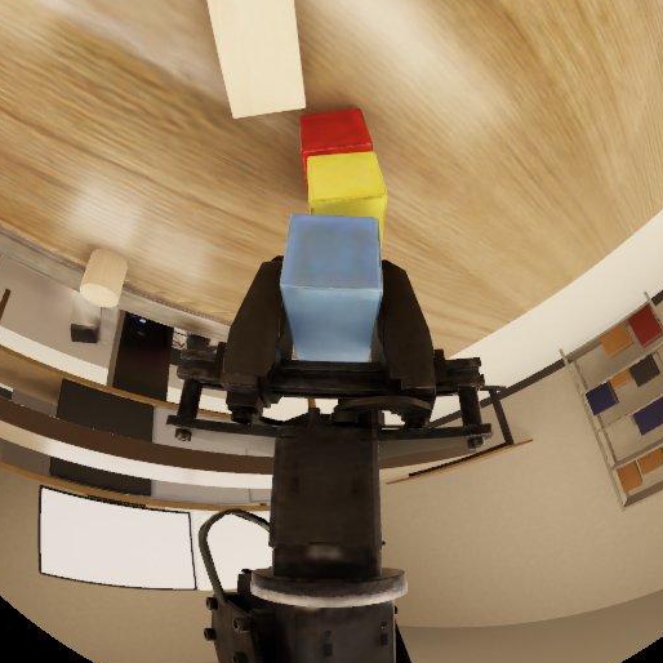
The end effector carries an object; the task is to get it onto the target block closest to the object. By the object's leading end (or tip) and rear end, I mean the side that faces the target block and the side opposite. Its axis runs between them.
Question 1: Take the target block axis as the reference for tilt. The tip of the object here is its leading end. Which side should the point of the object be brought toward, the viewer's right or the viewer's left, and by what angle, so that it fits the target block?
The viewer's left, 9.3°
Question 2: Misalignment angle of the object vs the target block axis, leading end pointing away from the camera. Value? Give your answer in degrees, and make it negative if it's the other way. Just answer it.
0.1
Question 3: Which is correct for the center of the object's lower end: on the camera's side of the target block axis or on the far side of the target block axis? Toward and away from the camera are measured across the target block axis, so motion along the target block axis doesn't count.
Camera's side
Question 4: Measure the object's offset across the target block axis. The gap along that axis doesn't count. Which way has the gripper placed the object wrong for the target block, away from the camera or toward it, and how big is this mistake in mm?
Toward the camera, 3 mm.
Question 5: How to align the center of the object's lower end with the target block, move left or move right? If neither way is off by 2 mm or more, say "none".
Right
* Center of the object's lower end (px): [334, 266]
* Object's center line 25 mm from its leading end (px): [332, 322]
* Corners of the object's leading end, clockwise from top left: [290, 212], [379, 216], [366, 305], [301, 303]
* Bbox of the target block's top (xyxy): [308, 195, 389, 293]
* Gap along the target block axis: 9 mm
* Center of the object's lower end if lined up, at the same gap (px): [351, 268]
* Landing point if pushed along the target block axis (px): [331, 249]
